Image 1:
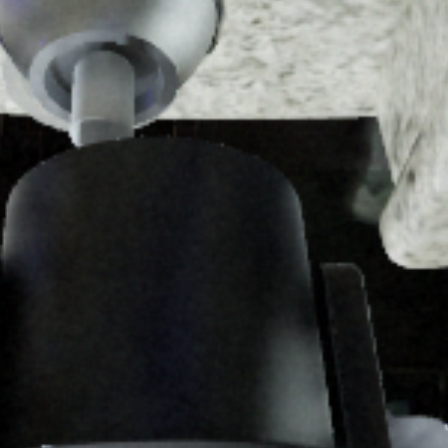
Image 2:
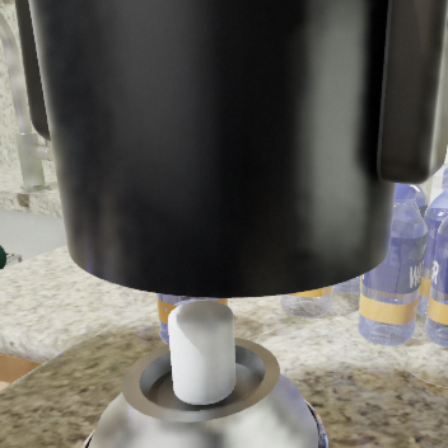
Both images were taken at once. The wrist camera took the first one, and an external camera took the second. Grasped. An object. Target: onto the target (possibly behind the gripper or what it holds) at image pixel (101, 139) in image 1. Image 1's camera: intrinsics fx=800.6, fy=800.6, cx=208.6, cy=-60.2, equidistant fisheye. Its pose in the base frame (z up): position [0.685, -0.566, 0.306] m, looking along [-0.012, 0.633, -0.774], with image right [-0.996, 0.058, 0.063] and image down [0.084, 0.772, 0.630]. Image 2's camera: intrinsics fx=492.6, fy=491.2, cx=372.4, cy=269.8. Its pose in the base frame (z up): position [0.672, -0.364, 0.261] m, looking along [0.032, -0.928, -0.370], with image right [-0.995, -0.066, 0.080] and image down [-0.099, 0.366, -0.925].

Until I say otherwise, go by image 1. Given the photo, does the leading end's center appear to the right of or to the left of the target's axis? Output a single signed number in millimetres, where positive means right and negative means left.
9.4

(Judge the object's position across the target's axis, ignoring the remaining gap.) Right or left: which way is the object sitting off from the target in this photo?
right

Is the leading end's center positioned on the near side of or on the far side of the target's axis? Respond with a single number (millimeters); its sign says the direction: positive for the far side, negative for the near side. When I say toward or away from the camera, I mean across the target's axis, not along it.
1.7

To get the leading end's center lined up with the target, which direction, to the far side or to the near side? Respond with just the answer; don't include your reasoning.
near side

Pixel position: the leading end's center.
[153, 222]

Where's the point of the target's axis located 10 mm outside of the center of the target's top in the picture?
[100, 184]

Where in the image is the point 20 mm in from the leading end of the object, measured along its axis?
[156, 325]

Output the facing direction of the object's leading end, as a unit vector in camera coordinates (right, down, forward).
[-0.06, -0.63, 0.78]

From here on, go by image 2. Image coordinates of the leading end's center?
[241, 236]

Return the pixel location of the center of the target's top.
[201, 311]

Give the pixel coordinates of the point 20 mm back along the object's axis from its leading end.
[239, 115]

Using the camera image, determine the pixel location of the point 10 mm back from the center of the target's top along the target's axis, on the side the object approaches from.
[198, 262]

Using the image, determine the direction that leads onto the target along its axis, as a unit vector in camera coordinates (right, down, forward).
[-0.08, 0.93, 0.37]

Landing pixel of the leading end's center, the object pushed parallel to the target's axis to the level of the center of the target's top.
[243, 323]

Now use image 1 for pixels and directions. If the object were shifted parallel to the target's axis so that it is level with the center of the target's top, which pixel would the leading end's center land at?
[152, 145]

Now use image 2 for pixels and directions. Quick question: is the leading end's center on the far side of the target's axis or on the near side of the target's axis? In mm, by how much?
5.9 mm to the near side

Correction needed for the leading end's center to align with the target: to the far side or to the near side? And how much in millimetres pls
5.9 mm to the far side
